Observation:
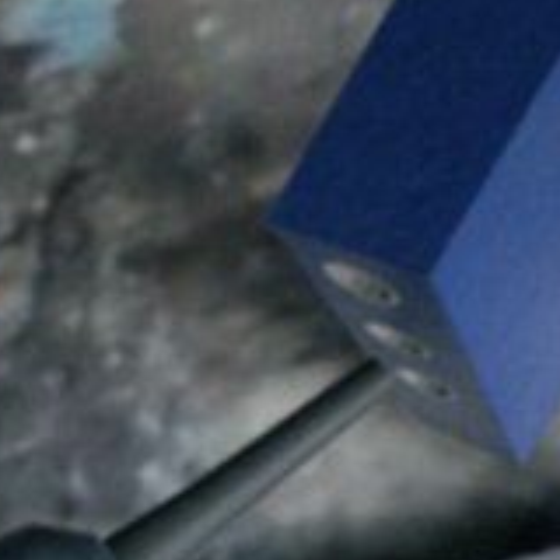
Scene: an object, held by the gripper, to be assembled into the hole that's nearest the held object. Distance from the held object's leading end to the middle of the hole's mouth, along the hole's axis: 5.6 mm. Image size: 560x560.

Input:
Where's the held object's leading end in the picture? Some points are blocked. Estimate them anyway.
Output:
[383, 372]

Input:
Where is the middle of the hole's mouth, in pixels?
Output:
[396, 340]

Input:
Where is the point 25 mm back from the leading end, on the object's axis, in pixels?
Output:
[278, 453]

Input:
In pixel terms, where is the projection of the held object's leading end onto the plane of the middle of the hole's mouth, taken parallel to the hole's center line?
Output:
[398, 347]

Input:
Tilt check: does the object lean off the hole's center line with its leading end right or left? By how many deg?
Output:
Right, 21°

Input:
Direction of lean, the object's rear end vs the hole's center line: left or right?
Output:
Left

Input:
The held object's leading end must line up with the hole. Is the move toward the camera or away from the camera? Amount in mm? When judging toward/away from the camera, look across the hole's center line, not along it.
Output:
Can't tell exactly from this view: probably between 11.0 mm toward and 1.0 mm away. I'd look again from closer, or from another side.
